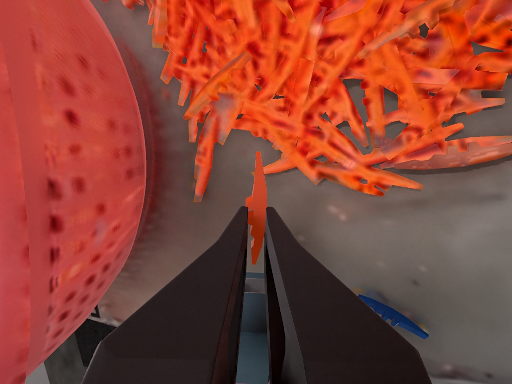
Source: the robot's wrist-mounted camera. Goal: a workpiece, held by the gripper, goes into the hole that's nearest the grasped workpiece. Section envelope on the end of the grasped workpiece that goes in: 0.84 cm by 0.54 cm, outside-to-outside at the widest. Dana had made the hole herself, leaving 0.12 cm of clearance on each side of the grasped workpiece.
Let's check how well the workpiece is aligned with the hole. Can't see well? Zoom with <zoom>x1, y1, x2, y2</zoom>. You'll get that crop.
<zoom>200, 200, 330, 330</zoom>
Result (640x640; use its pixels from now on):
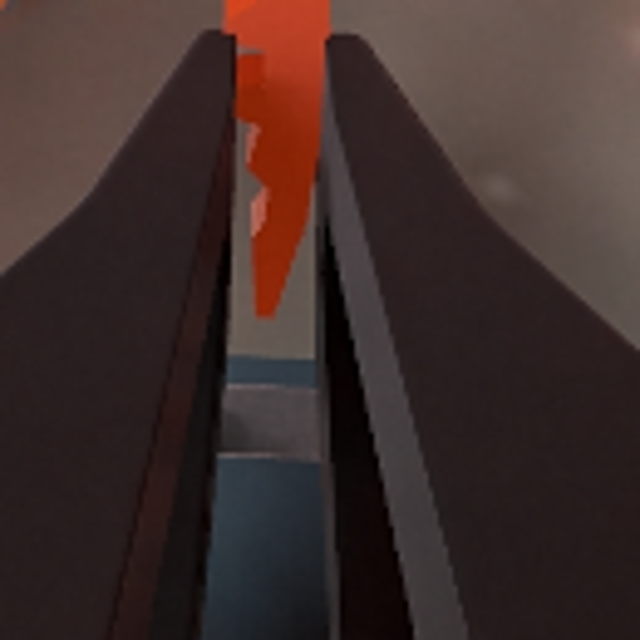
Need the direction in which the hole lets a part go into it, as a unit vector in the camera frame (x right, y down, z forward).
[-0.04, 0.84, 0.54]
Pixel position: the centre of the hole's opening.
(261, 420)
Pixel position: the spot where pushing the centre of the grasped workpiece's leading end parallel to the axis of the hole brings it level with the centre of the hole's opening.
(257, 437)
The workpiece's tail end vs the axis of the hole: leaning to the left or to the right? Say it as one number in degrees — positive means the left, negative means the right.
0
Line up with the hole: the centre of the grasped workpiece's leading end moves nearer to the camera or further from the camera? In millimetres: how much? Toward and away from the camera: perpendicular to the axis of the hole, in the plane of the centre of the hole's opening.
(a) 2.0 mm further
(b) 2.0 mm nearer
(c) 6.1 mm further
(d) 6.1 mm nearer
a
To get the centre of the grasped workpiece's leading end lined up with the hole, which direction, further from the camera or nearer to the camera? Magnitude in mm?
2.0 mm further
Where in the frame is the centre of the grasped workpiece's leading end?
(265, 298)
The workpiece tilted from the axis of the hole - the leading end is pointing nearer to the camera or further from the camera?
nearer
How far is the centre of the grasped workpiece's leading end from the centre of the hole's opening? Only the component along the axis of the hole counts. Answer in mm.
18.6 mm
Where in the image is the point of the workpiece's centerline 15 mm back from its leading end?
(274, 152)
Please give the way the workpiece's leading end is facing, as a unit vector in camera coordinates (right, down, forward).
[-0.06, 0.91, 0.40]
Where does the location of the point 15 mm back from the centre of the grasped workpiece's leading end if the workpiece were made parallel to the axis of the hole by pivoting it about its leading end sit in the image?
(272, 169)
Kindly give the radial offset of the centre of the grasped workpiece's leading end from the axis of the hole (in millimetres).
2.0
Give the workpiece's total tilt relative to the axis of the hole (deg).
9
